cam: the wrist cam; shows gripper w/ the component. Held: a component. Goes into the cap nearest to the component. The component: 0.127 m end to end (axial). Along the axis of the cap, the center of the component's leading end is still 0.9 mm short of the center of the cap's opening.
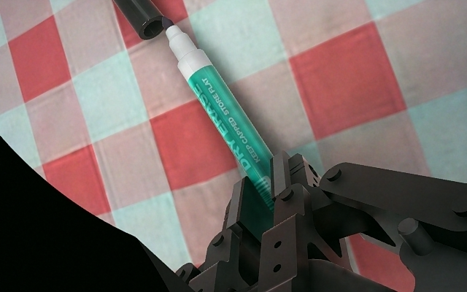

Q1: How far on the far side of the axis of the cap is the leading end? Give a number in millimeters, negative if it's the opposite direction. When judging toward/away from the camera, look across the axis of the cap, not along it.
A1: -4.0
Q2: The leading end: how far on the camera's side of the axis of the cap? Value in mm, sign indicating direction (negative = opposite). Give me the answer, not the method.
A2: 4.0
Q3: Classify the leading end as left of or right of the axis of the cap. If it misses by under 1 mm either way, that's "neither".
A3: right
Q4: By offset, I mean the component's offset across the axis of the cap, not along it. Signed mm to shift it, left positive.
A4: 7.5 mm
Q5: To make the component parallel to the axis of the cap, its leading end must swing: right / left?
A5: left
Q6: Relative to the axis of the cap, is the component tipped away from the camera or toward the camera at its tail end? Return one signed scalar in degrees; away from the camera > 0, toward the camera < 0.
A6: 1
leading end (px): (163,17)
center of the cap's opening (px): (153,28)
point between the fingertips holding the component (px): (272,189)
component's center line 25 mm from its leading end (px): (189,56)
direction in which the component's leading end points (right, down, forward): [-0.53, -0.83, 0.18]
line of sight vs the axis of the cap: 59°
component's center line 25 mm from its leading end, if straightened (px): (192,54)
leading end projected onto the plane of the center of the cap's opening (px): (162,15)
